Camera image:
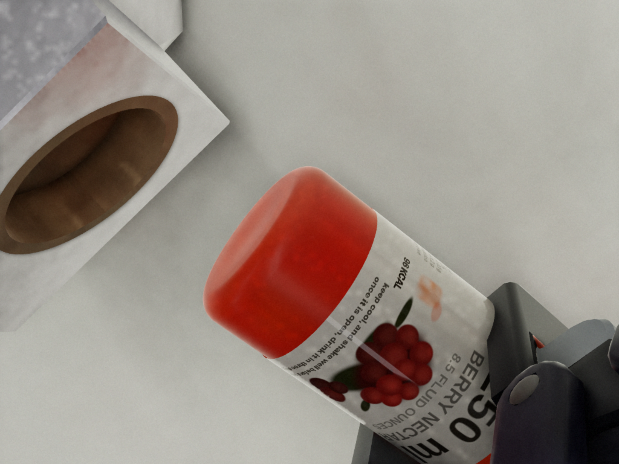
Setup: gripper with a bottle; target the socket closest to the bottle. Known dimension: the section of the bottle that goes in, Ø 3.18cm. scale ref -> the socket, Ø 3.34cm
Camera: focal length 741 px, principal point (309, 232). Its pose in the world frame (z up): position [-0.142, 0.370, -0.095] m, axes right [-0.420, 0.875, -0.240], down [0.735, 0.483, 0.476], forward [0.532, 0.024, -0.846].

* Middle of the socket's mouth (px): (90, 178)
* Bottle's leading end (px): (249, 231)
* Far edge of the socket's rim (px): (117, 202)
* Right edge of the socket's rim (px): (162, 117)
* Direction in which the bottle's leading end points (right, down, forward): [-0.77, -0.58, -0.25]
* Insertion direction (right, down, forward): [-0.67, -0.72, 0.19]
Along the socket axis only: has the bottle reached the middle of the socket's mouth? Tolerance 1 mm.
No
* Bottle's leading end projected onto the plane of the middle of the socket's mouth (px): (151, 123)
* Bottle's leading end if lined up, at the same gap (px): (186, 289)
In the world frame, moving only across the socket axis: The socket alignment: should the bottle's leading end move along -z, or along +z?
+z
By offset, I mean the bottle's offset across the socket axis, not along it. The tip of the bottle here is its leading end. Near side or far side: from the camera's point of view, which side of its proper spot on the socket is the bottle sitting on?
Near side
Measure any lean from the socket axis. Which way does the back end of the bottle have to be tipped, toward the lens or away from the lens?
Toward the lens
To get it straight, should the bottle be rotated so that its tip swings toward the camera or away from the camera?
Away from the camera
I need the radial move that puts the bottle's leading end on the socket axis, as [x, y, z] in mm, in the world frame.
[11.6, -4.6, 7.5]
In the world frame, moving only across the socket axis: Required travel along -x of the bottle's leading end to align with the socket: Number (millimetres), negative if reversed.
-11.6
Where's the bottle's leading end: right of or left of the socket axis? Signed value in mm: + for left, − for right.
-14.4
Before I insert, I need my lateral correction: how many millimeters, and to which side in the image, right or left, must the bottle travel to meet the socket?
14.4 mm, left
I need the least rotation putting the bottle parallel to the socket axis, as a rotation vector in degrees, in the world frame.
[26, -6, 4]
